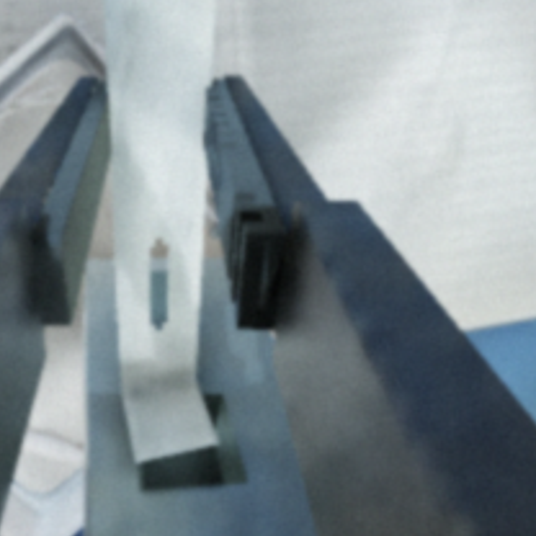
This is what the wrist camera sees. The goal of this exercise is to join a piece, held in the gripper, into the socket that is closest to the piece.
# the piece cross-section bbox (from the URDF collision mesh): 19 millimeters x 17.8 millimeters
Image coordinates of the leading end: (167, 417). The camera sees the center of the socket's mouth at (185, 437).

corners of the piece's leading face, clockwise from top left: (121, 394), (194, 379), (218, 443), (135, 462)
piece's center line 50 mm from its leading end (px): (170, 243)
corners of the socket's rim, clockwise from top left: (131, 398), (222, 393), (249, 483), (140, 491)
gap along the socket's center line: 4.5 mm

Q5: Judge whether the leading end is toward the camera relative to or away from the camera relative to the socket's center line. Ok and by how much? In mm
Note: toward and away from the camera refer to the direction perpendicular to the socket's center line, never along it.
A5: away, 0.7 mm

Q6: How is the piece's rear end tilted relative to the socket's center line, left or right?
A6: left

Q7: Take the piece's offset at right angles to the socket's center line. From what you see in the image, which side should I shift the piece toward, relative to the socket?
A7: The right

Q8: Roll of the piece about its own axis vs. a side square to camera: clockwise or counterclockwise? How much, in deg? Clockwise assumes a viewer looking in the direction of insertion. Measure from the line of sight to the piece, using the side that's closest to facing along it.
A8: counterclockwise, 16 degrees

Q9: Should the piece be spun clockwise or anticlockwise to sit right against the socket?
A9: clockwise

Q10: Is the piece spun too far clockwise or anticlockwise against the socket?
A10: anticlockwise

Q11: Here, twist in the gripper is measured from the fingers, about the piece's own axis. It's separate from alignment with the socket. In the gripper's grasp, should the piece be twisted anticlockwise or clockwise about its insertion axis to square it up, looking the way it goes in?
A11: Clockwise

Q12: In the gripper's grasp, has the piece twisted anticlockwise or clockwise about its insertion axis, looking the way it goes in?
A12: Anticlockwise
